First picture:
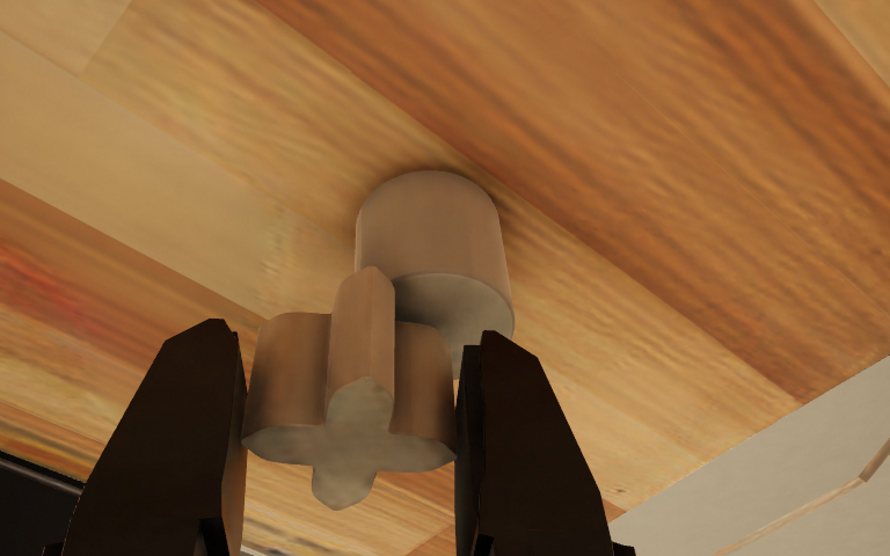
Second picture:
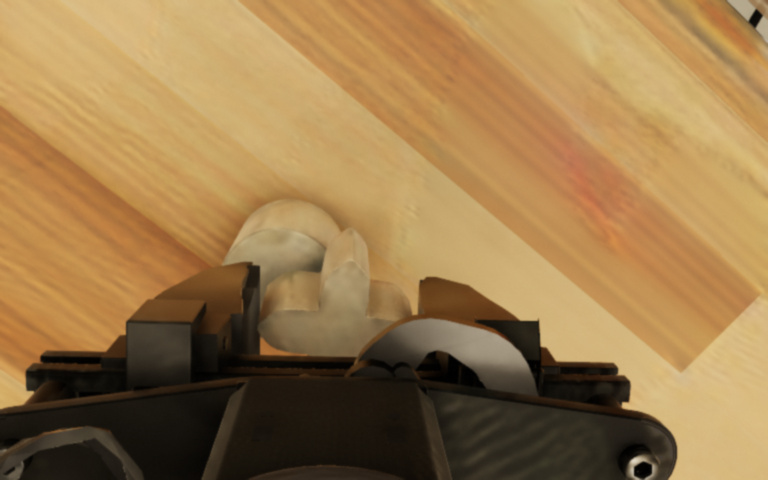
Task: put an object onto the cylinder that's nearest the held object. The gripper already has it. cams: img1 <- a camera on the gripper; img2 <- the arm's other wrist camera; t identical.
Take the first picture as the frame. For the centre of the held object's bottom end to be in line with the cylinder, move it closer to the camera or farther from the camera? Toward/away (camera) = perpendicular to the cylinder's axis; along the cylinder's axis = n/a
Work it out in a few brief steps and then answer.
The first picture: leading end at [356, 336], cylinder at [435, 331]
The second picture: leading end at [339, 295], cylinder at [280, 286]
Let g be the gap along the axis, d the offset away from the first picture's camera, and s the offset to the right in the first picture
s ≈ -13.8 mm
In the first picture it looks -0.2 mm out along the axis: 0.72 g + 0.7 d + 0.04 s = -0.2
In the second picture it looks -2.0 mm out along the axis: 0.34 g - 0.89 d + 0.3 s = -2.0
Solving: g = 2.1 mm, d = -1.6 mm
Final answer: farther

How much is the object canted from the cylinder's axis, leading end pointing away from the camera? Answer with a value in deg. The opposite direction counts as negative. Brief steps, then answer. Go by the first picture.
Leading end at [356, 336]
20 mm back along its center line: [351, 427]
If it were straight, that would be at [354, 427]
The difference has a component of 0.8 px closer to the camera
At about 4.0 px/mm, that's 0.8 / 4.0 = 0.2 mm
Its rear end leans asin(0.2 / 20) = 1° that way, so its leading end points farther from the camera
Final answer: 1

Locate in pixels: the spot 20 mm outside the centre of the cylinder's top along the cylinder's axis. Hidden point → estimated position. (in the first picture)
[441, 420]

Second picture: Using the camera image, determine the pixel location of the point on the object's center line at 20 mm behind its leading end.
[338, 327]

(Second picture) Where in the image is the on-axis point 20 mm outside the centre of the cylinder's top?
[271, 317]

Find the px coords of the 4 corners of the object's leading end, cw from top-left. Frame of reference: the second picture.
[264, 286], [352, 224], [412, 303], [326, 362]

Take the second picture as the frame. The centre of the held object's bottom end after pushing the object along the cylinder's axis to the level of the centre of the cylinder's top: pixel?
[339, 291]

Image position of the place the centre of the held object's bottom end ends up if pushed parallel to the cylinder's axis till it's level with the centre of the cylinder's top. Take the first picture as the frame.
[356, 327]
